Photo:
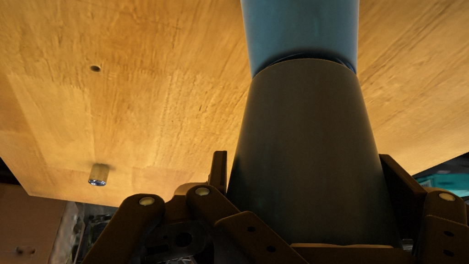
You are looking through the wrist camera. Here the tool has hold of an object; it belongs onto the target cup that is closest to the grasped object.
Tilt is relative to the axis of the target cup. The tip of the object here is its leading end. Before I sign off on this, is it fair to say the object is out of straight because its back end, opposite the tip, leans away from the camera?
Yes

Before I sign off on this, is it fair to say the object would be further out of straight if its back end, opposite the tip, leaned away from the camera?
Yes

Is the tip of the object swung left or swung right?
It's swung right.

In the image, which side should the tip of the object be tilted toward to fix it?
Left

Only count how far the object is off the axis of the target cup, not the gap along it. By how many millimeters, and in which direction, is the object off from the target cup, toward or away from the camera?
6.1 mm toward the camera

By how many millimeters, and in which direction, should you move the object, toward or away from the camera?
6.1 mm away from the camera

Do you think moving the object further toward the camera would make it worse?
Yes
